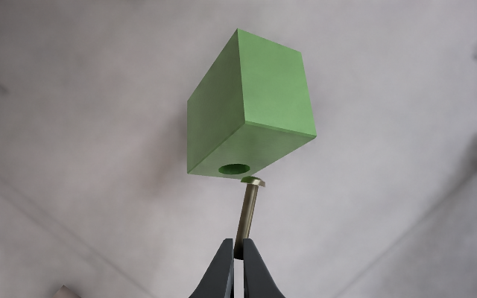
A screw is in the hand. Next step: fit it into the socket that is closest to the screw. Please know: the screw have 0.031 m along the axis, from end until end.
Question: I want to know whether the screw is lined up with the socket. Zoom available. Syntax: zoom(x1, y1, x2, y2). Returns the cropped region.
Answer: zoom(190, 110, 350, 270)
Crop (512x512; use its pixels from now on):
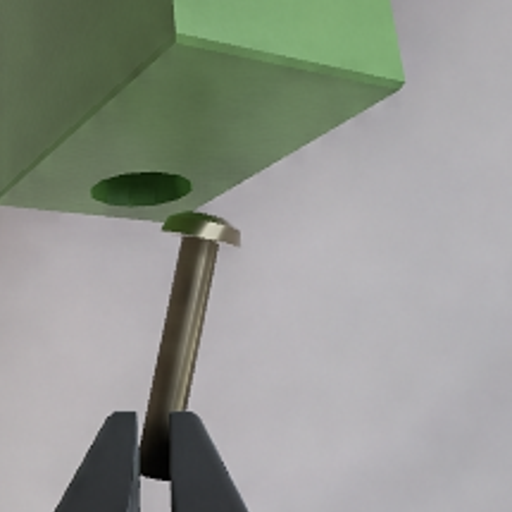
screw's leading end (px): [205, 215]
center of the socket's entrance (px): [141, 190]
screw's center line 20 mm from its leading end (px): [172, 380]
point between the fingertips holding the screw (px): [154, 451]
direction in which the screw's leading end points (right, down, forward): [0.21, -0.96, 0.17]
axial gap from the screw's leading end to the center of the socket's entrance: 5 mm
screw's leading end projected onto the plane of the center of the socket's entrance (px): [202, 178]
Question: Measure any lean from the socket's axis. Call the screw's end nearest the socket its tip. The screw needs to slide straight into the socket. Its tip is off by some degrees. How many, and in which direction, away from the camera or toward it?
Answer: 13 degrees, toward the camera.
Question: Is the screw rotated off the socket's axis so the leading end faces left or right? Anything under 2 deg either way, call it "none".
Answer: right
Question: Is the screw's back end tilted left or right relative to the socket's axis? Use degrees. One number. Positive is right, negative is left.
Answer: -16
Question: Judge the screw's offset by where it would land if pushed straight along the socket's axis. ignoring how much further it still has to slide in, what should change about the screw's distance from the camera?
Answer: make it farther
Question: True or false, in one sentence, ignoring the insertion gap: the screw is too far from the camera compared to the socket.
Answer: False, it is not too far from the camera.
